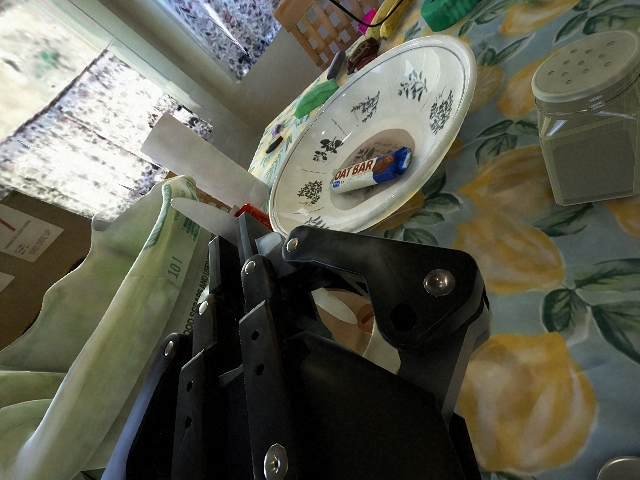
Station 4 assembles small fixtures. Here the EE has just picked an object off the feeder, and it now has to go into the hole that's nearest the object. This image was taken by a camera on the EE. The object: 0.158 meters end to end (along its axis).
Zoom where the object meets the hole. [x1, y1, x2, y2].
[310, 290, 410, 390]
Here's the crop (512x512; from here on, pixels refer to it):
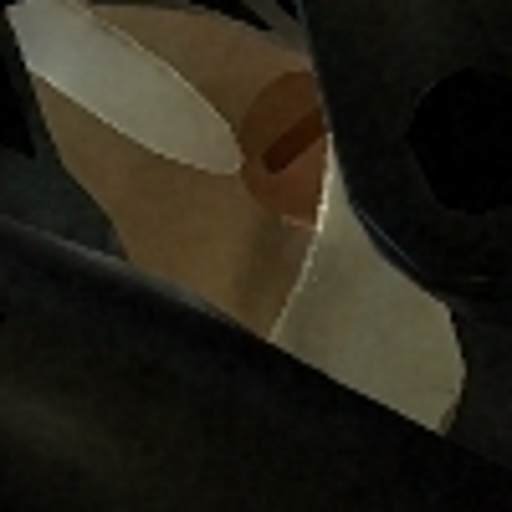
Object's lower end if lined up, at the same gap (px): (279, 132)
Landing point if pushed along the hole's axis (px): (253, 173)
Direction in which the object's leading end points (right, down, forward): [0.58, 0.55, 0.59]
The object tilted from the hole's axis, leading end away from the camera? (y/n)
Yes
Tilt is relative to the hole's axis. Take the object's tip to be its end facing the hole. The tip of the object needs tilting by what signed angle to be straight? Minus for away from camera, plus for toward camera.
+4°
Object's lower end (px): (237, 165)
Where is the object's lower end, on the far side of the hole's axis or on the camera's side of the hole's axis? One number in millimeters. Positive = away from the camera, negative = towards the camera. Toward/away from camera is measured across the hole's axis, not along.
+5
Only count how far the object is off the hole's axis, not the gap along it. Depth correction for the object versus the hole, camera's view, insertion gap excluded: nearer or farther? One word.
nearer
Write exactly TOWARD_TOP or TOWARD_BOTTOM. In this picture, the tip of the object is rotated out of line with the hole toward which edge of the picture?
TOWARD_BOTTOM
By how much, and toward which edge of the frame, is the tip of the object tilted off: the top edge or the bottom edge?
7° toward the bottom edge
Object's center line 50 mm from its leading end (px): (53, 33)
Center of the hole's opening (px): (296, 140)
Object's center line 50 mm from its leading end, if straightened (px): (15, 67)
